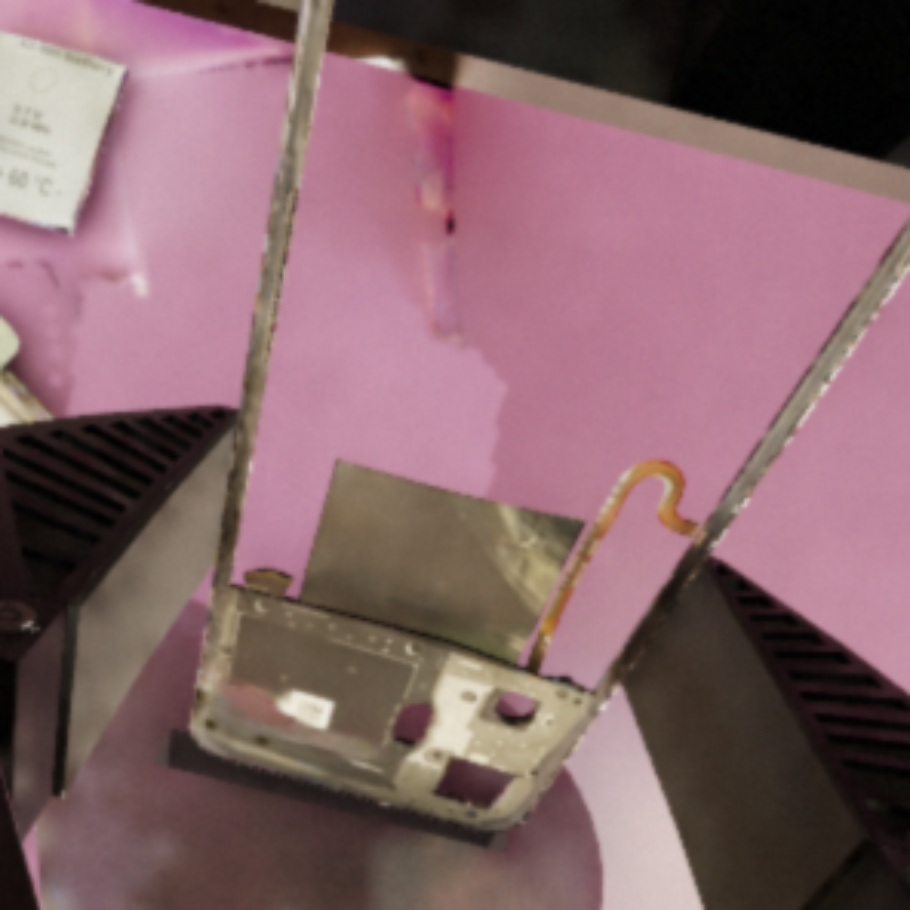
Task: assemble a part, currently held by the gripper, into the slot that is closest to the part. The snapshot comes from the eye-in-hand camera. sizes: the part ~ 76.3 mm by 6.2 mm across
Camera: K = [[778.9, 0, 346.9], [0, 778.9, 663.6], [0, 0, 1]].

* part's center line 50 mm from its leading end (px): (416, 626)
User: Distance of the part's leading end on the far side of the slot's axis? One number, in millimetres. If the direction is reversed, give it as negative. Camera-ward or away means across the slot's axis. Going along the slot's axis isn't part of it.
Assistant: 0
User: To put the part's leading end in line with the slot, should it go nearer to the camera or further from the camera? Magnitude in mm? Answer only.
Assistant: 0 mm
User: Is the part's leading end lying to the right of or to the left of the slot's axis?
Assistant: right
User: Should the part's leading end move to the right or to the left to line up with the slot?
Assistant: left
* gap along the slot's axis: 3 mm
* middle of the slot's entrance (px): (333, 788)
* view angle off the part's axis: 39.1 degrees
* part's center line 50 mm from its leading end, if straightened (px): (404, 609)
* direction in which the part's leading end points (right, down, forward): [-0.24, 0.70, 0.68]
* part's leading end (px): (351, 786)
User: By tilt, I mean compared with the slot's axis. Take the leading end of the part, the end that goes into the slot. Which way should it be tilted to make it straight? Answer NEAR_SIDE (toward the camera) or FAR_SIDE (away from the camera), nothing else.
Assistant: NEAR_SIDE
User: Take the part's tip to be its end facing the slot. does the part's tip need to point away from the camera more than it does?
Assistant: no
